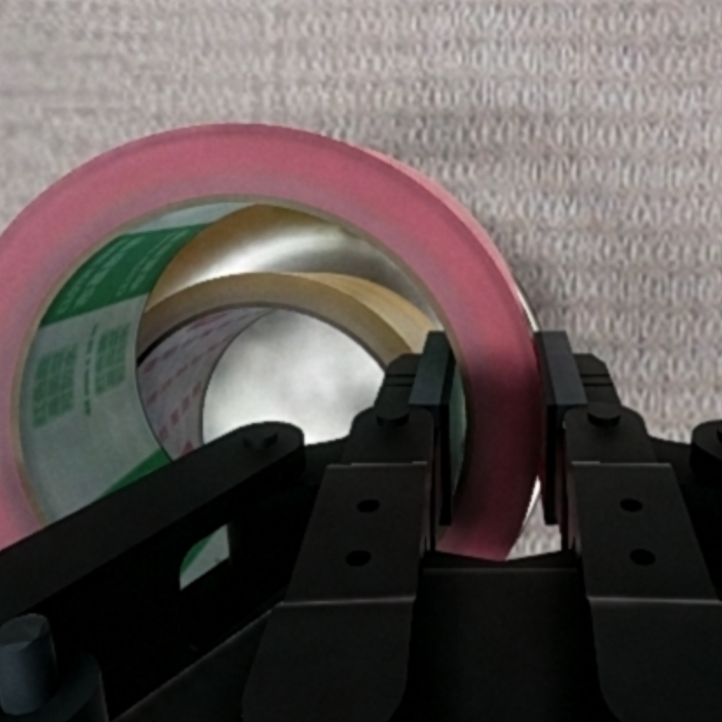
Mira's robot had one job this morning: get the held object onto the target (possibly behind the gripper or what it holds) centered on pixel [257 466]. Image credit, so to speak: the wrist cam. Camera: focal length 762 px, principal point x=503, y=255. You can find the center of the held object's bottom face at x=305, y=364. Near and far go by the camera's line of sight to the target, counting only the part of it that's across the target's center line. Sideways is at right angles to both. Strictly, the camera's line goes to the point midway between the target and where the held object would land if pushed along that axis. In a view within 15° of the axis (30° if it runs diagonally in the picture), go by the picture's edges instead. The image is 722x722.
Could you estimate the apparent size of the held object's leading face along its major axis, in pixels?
451
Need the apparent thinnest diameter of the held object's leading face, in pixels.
434
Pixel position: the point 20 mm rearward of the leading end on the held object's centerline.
x=281, y=387
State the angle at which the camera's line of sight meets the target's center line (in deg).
25.1
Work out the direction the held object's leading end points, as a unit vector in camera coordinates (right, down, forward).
[-0.02, -0.09, 1.00]
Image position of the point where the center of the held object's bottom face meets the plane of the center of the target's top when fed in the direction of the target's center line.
x=315, y=360
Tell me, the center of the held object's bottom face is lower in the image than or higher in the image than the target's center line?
Higher
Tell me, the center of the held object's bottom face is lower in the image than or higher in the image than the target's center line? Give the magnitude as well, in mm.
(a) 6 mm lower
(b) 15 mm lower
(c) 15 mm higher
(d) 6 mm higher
c
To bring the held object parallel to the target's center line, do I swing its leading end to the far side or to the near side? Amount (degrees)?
0.8° to the near side
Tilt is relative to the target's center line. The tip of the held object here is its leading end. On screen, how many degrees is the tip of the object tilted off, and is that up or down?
7.8°, up
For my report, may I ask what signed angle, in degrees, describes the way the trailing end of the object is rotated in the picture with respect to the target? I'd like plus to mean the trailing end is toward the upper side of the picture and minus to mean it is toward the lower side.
-7.8°
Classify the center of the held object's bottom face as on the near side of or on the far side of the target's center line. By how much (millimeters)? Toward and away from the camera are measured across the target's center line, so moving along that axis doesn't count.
24 mm to the near side
